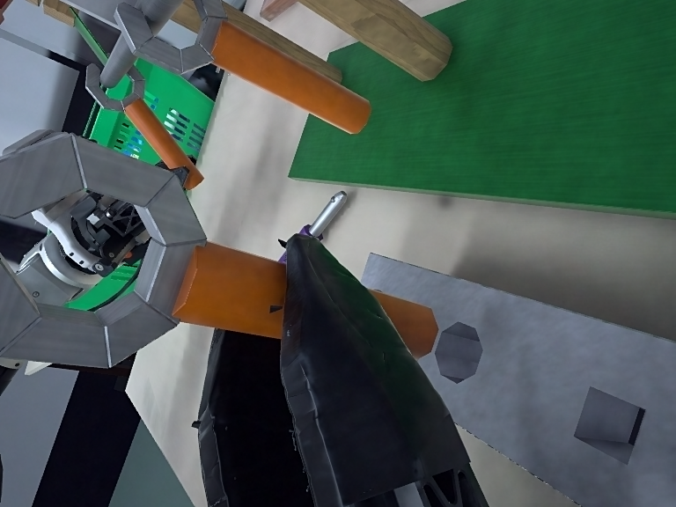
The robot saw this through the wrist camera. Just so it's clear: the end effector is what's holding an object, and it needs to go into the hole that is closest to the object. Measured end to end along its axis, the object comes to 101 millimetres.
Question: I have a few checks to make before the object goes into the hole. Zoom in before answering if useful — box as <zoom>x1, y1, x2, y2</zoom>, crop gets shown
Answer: <zoom>330, 240, 560, 470</zoom>
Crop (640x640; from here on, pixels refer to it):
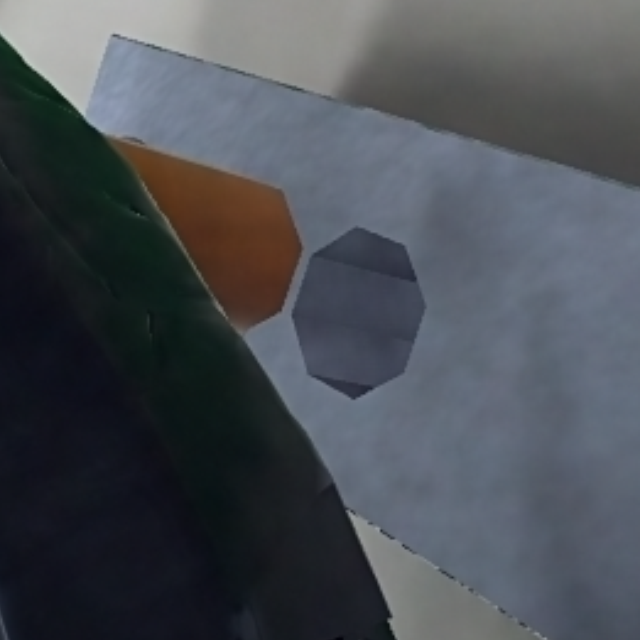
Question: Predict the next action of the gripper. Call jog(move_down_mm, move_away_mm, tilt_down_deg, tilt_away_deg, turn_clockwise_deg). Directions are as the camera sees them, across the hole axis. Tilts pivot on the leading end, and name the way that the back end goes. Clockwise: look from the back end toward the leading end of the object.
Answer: jog(2.8, 6.1, -1, 8, 0)
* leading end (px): (235, 254)
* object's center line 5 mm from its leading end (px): (203, 246)
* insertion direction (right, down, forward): [0.81, 0.27, 0.53]
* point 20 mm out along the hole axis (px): (225, 280)
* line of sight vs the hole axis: 42 deg
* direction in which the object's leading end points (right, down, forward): [0.73, 0.25, 0.64]
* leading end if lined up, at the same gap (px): (189, 271)
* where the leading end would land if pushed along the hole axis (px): (403, 296)
